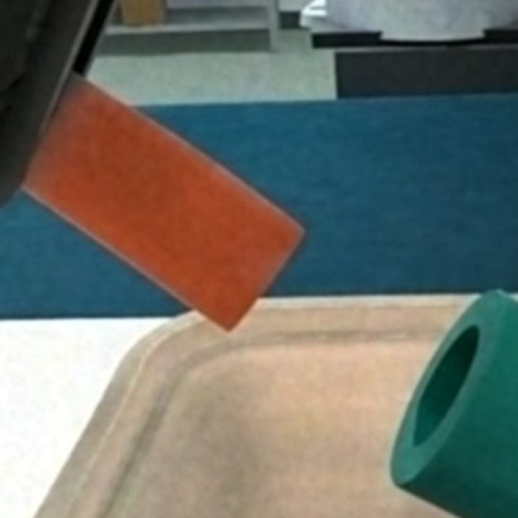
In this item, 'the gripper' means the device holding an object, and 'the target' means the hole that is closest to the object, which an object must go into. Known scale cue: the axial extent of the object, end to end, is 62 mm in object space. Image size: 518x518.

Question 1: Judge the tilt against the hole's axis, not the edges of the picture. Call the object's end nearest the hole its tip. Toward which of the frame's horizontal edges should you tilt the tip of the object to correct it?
Toward the top edge
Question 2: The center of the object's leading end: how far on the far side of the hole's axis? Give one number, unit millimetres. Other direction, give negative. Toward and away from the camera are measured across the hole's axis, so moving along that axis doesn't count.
1
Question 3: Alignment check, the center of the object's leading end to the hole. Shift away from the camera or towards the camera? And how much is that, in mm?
Towards, 1 mm
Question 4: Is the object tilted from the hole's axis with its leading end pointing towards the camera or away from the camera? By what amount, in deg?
Away, 1°
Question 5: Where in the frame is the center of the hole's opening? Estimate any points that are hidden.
[443, 385]
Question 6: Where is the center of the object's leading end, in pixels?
[268, 282]
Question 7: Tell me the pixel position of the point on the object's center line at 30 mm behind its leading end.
[92, 161]
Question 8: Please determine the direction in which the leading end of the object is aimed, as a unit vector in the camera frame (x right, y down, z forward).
[0.80, 0.56, 0.22]
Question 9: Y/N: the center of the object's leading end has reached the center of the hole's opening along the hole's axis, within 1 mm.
No
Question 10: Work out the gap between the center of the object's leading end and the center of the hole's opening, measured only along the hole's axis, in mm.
31 mm
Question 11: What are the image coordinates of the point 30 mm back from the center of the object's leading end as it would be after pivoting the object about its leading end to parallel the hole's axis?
[79, 181]
